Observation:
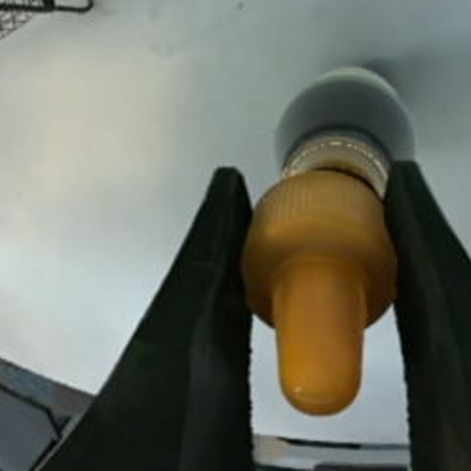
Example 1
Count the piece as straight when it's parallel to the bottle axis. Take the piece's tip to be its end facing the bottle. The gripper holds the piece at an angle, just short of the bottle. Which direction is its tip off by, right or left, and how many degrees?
Left, 7 degrees
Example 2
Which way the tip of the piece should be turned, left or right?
It should be turned to the right.
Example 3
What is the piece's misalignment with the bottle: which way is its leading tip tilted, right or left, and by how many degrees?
Left, 7 degrees
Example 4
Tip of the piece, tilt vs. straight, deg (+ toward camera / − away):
5°
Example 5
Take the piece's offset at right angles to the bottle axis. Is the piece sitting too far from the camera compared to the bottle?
Yes
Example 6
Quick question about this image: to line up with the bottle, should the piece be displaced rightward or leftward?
It should be displaced rightward.
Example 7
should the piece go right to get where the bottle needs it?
yes
